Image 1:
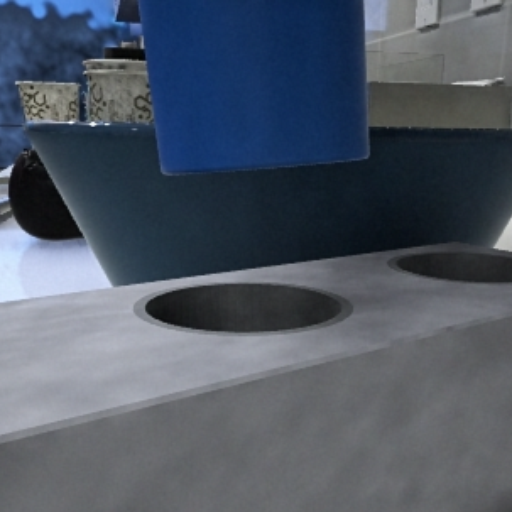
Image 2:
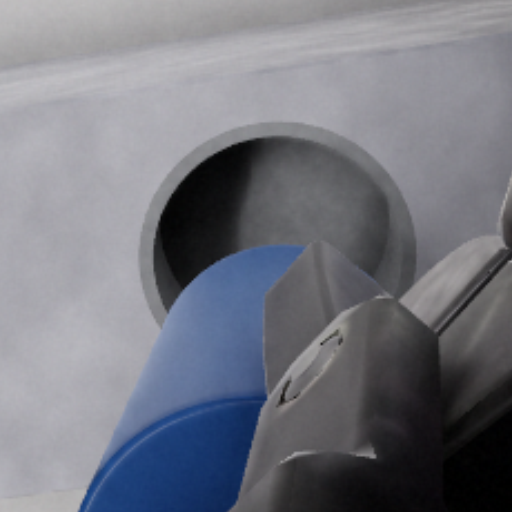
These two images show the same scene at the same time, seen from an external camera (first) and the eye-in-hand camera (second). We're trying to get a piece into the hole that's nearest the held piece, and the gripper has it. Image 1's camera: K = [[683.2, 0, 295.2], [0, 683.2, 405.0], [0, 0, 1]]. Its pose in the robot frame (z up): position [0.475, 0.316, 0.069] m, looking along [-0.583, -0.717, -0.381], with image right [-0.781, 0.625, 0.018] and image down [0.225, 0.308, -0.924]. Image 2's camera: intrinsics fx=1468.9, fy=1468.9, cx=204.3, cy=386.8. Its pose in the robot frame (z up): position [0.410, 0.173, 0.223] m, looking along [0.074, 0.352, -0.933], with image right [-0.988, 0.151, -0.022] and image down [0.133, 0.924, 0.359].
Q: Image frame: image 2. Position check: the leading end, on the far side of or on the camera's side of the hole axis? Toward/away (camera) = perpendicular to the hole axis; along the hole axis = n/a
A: far side

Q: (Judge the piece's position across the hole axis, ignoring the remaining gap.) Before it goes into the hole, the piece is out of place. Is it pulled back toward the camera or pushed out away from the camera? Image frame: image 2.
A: Pushed out

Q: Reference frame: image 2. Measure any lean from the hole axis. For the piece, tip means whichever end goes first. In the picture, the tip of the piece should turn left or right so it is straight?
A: left

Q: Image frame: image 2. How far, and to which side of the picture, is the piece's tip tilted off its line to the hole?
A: 3° to the right

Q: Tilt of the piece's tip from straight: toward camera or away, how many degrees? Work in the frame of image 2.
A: Away, 5°

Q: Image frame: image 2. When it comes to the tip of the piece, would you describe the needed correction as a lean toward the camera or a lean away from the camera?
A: Toward
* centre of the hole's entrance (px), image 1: (244, 304)
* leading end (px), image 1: (265, 166)
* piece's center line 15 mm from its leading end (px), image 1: (255, 49)
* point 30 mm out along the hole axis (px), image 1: (242, 104)
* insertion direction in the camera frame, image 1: [-0.02, 0.92, 0.38]
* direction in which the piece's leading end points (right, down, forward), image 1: [0.08, 0.93, 0.35]
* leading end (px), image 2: (283, 369)
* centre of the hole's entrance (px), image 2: (277, 259)
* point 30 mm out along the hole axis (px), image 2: (283, 336)
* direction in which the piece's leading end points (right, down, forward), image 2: [0.08, -0.28, 0.96]
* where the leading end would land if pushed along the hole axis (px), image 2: (278, 311)
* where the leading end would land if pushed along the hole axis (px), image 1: (265, 314)
